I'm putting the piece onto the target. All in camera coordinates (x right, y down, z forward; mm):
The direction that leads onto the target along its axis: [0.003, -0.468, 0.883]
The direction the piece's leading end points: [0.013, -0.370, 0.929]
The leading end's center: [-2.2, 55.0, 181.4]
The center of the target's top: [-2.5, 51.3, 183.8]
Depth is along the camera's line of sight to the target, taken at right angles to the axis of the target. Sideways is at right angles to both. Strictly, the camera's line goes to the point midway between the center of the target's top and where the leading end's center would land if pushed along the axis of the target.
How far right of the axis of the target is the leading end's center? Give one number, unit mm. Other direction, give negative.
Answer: 0.4
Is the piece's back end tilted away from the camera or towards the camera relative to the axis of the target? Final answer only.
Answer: towards
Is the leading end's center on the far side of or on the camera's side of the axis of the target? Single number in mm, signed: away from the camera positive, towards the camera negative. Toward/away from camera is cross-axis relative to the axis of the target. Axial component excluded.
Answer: 2.2
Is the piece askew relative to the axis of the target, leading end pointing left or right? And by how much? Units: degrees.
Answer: right, 1°
